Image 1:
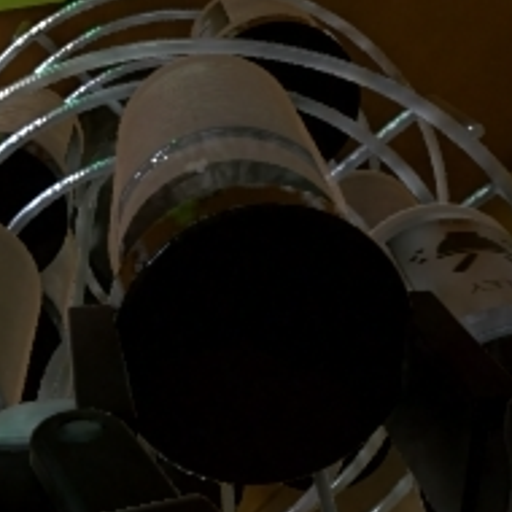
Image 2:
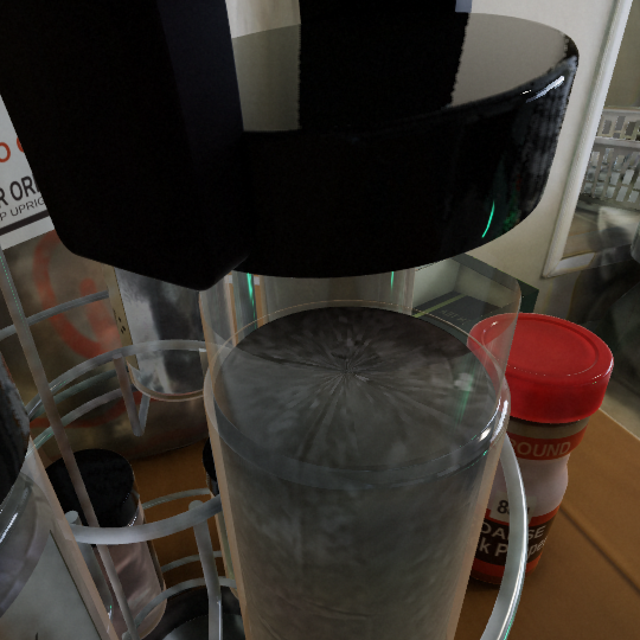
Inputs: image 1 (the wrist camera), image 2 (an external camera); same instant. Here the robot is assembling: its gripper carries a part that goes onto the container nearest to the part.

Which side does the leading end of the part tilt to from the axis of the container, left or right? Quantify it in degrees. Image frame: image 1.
left, 6°
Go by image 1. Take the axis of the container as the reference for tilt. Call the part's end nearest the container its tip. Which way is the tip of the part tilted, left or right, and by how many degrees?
Left, 6 degrees
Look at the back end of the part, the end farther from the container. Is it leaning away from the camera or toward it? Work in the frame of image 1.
Toward it
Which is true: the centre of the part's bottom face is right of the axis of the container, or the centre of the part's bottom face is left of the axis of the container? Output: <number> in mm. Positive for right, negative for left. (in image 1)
0.6
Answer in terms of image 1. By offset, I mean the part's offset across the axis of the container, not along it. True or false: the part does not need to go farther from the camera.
True
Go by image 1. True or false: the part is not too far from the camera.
False
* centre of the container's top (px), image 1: [228, 246]
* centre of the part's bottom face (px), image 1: [248, 323]
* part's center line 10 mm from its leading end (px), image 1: [260, 347]
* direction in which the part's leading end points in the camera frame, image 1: [-0.02, -0.36, 0.93]
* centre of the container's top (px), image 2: [346, 367]
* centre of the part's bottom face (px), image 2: [327, 174]
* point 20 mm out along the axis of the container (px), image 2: [349, 240]
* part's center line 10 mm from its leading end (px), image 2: [326, 83]
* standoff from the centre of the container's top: 28.3 mm
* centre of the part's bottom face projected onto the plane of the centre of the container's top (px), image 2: [327, 366]
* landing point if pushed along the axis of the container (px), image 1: [234, 259]
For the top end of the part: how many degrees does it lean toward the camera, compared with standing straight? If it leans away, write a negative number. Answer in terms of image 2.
+7°
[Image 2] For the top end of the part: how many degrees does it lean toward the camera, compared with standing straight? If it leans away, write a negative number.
+7°
